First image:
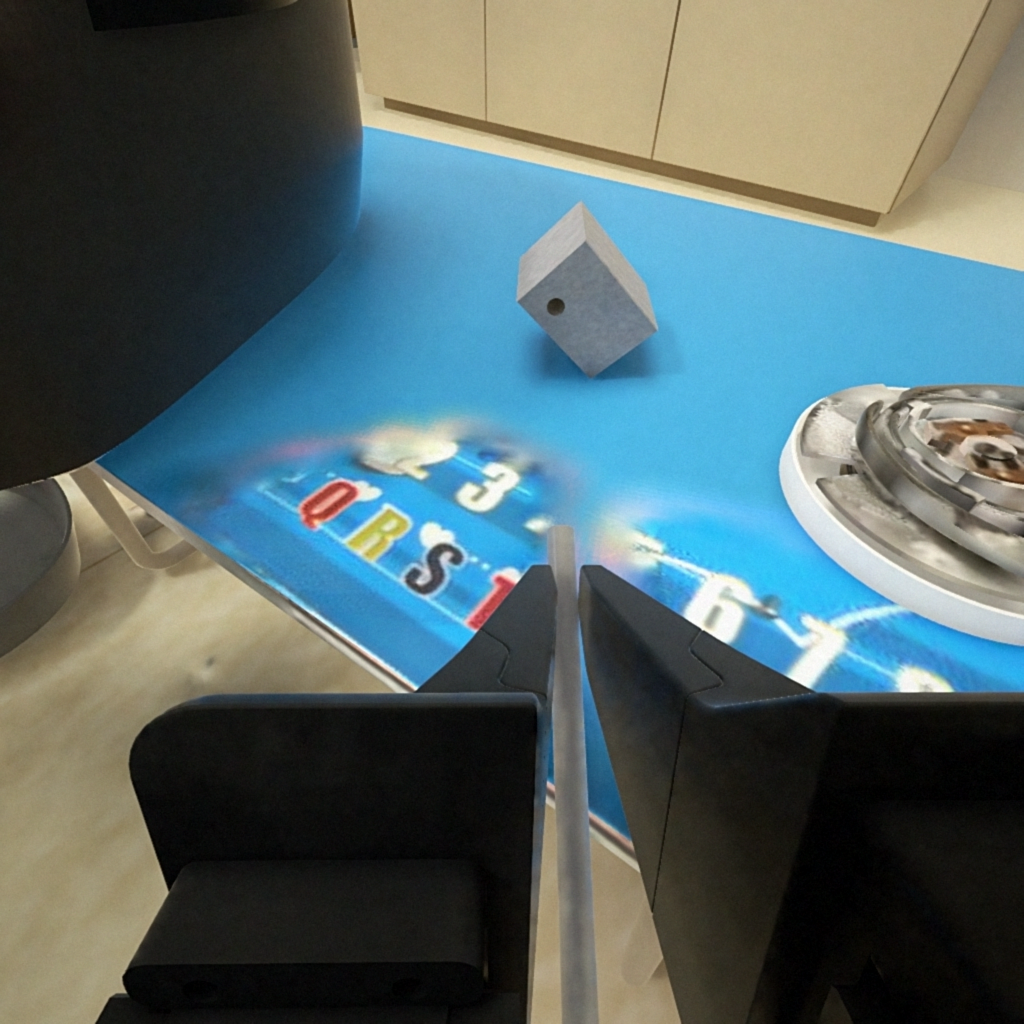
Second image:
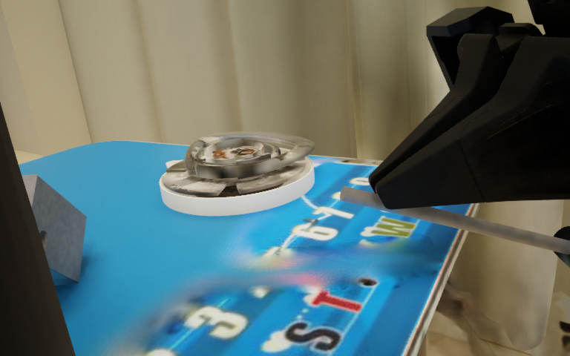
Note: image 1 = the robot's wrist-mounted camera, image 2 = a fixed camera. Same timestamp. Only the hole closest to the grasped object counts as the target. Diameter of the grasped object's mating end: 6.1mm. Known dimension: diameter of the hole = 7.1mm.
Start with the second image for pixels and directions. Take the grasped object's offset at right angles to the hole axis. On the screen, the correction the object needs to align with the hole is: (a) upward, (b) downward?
(b) downward
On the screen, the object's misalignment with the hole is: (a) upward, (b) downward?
(a) upward
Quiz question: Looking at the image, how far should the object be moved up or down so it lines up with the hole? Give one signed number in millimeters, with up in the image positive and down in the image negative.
-7.2 mm
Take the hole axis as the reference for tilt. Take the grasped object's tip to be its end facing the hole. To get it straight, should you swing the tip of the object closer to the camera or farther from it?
farther
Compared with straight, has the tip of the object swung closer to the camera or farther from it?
closer
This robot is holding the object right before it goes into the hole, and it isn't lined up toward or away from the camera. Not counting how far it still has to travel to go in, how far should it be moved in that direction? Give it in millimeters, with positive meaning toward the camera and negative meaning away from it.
-4.0 mm
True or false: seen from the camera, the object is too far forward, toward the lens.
True
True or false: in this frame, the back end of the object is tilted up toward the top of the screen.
False
